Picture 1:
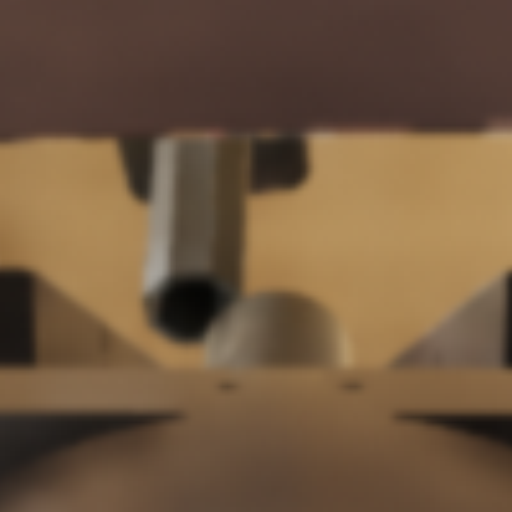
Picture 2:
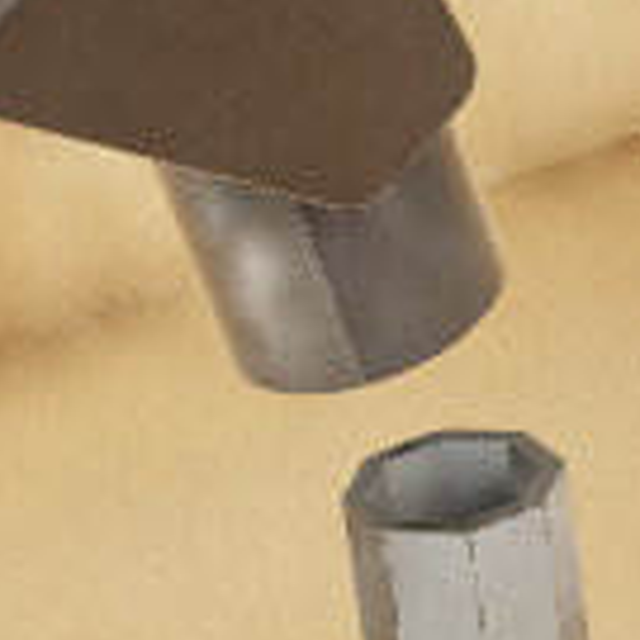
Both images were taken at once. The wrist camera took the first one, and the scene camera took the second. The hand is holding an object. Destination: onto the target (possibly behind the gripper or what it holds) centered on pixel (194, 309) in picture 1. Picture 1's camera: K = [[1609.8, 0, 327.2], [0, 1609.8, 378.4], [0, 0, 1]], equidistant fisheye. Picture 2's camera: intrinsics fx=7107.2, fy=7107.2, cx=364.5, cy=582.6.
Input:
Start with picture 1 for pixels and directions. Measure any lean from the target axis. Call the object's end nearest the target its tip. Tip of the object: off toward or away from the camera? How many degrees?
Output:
Away, 12°
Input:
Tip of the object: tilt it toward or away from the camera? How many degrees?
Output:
Toward, 12°
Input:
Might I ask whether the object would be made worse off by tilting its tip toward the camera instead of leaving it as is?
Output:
No
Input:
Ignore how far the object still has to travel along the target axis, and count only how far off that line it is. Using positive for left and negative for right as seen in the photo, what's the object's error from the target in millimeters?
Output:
-10.0 mm
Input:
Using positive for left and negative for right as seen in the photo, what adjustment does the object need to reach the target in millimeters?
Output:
+10.0 mm
